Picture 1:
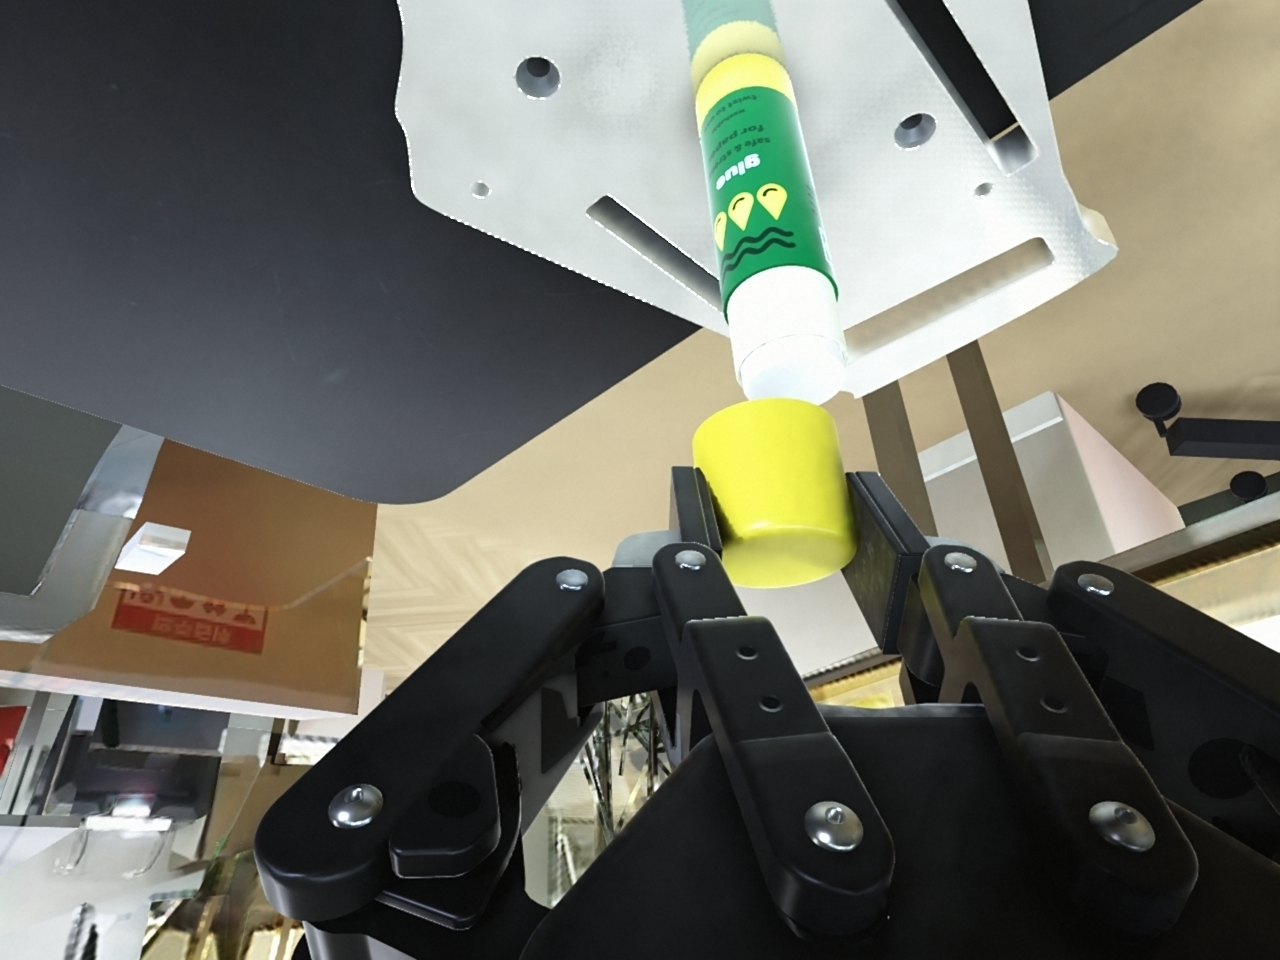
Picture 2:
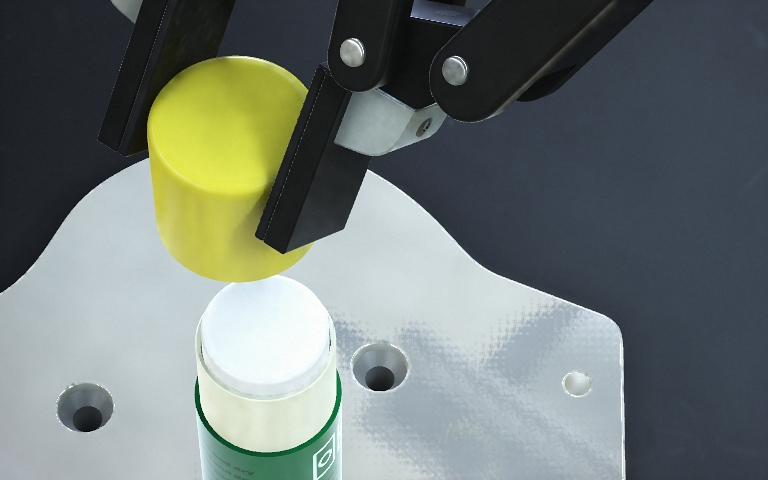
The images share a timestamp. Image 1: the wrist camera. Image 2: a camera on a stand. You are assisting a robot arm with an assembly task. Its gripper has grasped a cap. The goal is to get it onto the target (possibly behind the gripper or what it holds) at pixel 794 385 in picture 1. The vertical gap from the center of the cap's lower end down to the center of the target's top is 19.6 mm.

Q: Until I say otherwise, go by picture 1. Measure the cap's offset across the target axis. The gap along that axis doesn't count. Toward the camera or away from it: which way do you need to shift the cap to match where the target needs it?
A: Away
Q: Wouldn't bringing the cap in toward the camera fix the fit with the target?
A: No
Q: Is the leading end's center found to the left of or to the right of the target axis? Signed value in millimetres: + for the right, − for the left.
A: -8.9
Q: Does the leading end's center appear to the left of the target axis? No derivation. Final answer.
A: Yes
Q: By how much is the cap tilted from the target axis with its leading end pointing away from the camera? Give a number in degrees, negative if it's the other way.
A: 0
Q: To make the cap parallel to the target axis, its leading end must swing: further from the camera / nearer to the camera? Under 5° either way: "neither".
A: neither
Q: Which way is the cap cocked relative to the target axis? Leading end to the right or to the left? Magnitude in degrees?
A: 0°
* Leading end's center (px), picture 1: (763, 438)
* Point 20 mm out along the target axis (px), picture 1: (807, 456)
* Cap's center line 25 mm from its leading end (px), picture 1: (777, 541)
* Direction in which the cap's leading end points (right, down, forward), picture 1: [-0.04, -0.87, 0.50]
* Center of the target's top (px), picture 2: (264, 326)
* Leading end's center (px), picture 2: (239, 213)
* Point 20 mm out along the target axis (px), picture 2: (261, 270)
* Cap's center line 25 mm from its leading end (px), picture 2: (234, 134)
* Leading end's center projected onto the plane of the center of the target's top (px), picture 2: (242, 269)
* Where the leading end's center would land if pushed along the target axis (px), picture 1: (752, 366)
